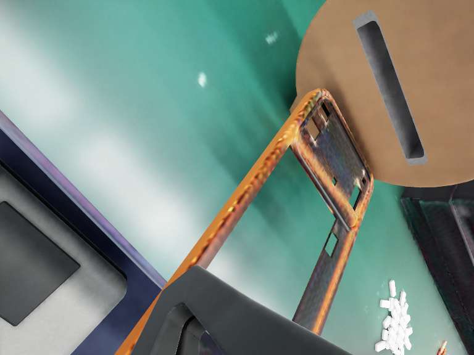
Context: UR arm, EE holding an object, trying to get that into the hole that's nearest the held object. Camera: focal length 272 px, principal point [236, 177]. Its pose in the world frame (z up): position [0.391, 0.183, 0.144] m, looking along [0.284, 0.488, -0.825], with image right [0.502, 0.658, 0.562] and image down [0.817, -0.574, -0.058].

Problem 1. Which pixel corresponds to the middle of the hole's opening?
[393, 96]

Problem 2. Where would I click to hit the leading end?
[347, 136]

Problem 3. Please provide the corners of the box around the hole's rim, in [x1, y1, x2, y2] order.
[356, 18, 426, 159]

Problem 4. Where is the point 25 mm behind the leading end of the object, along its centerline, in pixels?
[334, 162]

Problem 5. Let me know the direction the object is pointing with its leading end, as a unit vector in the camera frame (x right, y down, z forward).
[0.52, -0.68, 0.52]

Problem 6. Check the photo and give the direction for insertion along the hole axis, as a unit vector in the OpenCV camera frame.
[0.66, -0.57, 0.49]

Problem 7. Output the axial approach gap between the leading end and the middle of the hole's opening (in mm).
10.4

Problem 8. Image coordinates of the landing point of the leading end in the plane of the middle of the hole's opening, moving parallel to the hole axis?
[354, 128]

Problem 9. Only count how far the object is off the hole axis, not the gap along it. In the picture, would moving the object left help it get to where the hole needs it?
No

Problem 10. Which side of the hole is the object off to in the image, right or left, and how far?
Left, 3.8 mm

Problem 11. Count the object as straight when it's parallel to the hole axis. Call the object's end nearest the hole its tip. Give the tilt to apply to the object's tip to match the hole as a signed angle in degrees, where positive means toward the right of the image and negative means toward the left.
+10°

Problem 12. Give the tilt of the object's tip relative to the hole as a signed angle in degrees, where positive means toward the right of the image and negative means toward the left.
-10°

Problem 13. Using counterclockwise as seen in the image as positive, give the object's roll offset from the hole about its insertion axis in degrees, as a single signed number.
-2

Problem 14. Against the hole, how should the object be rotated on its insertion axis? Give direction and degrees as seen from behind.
Anticlockwise 2°

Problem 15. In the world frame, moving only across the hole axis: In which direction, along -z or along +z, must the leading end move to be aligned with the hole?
+z

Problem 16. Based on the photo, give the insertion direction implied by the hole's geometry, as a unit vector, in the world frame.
[0.00, 1.00, 0.00]

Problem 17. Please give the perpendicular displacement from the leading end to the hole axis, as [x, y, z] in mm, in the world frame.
[-13.7, 0.0, 28.4]

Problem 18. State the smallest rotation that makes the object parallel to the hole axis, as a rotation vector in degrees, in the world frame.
[6, 0, -9]

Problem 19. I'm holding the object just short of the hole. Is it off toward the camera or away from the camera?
It's off away from the camera.

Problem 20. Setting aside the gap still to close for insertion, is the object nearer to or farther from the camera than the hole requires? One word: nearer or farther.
farther
